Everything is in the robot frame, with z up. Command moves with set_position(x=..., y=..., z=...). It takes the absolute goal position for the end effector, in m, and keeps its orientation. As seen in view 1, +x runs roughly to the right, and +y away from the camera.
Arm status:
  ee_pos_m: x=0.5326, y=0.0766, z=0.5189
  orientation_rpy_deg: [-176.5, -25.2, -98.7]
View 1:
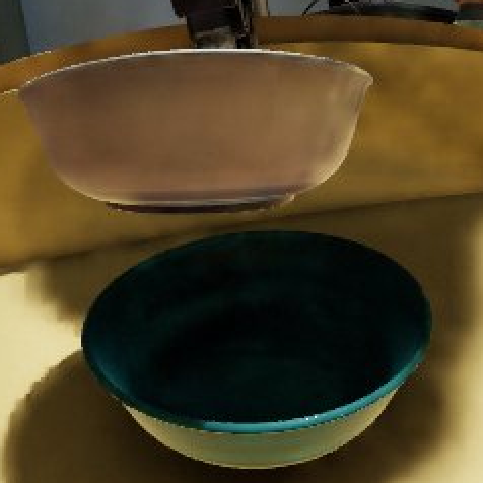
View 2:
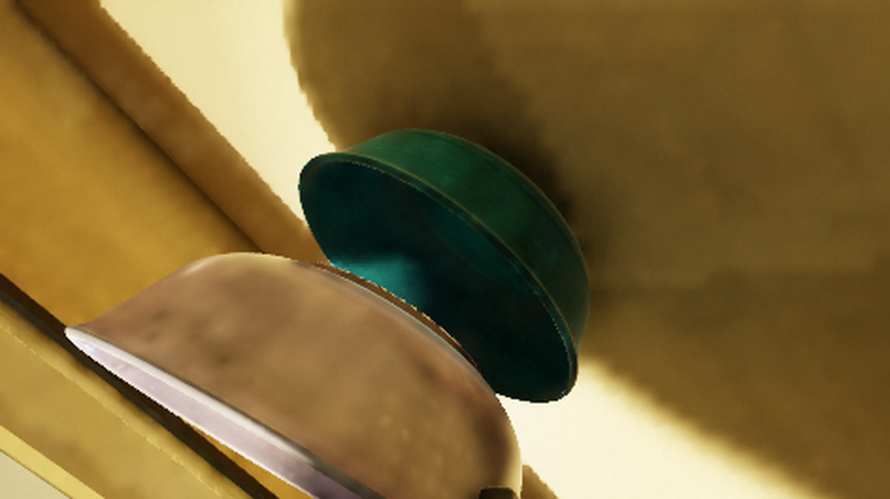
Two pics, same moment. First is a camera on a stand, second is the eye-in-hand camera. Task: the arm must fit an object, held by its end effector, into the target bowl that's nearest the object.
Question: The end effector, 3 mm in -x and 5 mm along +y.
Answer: set_position(x=0.5296, y=0.0816, z=0.5189)
